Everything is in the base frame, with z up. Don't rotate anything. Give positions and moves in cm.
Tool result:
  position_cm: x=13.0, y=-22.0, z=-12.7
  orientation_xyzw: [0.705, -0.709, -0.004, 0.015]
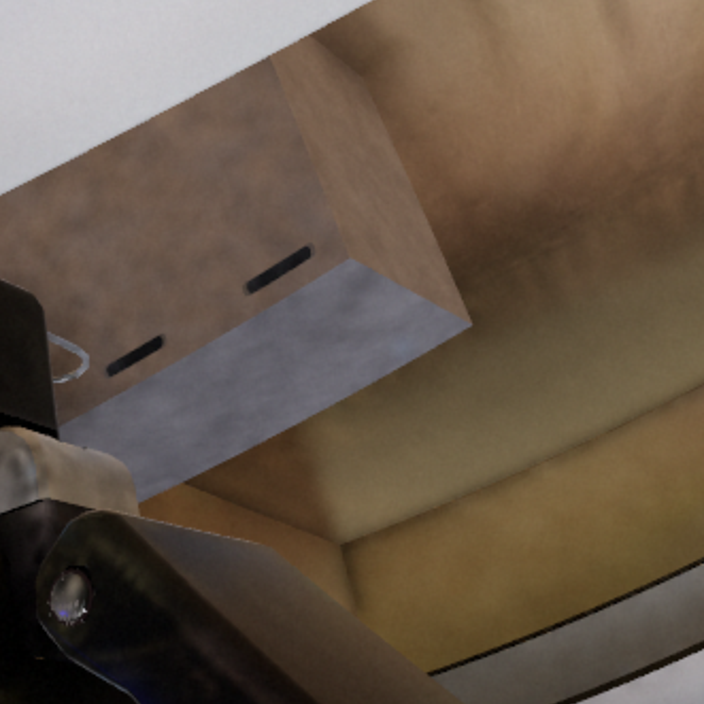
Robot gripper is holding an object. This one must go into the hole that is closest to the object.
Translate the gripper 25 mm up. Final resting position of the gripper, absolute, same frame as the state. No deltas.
x=13.0, y=-22.0, z=-10.2
